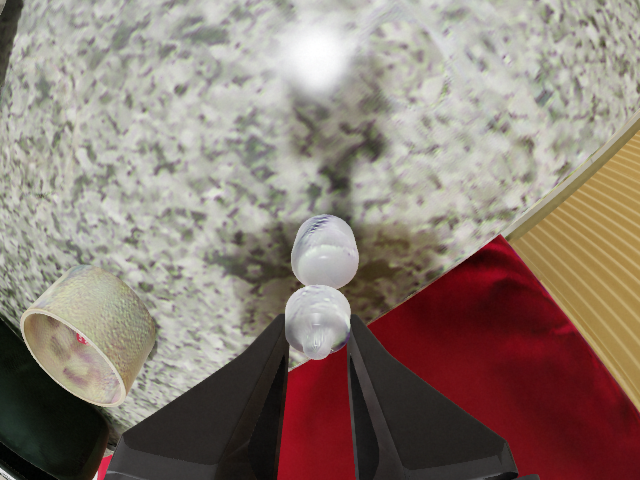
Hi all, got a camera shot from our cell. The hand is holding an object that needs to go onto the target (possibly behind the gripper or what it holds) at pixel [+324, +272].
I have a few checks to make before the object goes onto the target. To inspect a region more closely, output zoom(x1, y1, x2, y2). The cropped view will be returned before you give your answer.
zoom(240, 220, 420, 400)
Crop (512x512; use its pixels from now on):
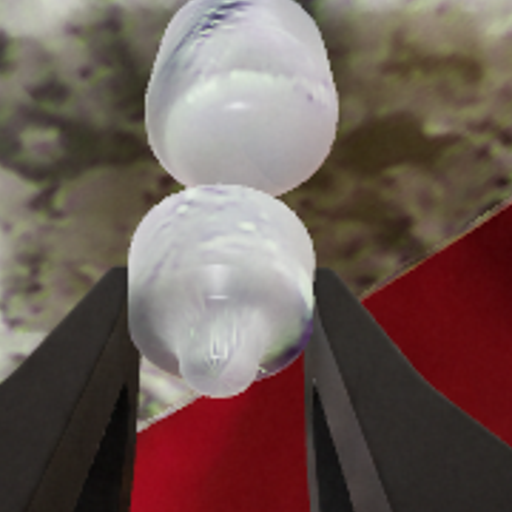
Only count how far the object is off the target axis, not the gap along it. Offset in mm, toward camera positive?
-2 mm
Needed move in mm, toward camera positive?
2 mm
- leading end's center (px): (222, 253)
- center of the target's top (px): (240, 148)
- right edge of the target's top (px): (300, 150)
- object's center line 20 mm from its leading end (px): (218, 371)
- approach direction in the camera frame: [0.02, -0.44, 0.90]
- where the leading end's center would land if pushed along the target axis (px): (226, 159)
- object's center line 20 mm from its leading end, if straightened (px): (217, 366)
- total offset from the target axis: 3 mm
